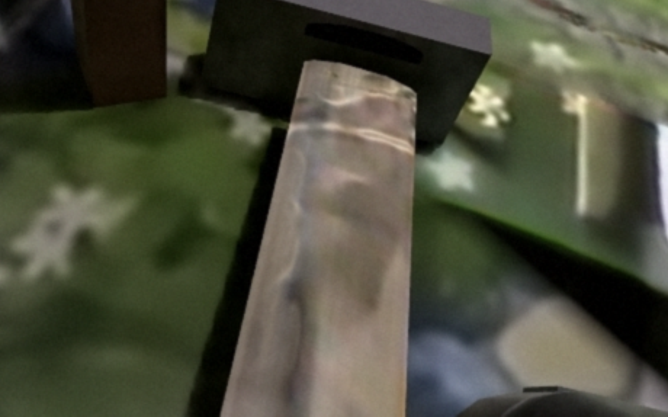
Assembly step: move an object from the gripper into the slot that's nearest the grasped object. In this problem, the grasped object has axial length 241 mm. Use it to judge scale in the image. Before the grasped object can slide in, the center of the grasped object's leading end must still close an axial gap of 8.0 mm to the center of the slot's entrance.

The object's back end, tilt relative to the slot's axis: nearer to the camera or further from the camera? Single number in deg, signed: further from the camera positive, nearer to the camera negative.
-11
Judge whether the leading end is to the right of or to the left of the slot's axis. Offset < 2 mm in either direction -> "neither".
neither
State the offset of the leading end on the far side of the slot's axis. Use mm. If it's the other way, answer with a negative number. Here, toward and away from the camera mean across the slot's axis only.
12.9
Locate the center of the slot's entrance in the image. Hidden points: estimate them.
(365,40)
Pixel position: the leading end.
(360,78)
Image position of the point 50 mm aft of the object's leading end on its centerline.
(350,154)
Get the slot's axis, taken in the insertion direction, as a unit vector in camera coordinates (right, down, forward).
[0.13, -0.72, 0.68]
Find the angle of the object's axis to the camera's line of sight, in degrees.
32 degrees
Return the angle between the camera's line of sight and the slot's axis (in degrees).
40 degrees
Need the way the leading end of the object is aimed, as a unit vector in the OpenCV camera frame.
[0.13, -0.58, 0.81]
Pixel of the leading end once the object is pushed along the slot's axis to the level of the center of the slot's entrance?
(361,64)
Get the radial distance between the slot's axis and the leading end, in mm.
12.9 mm
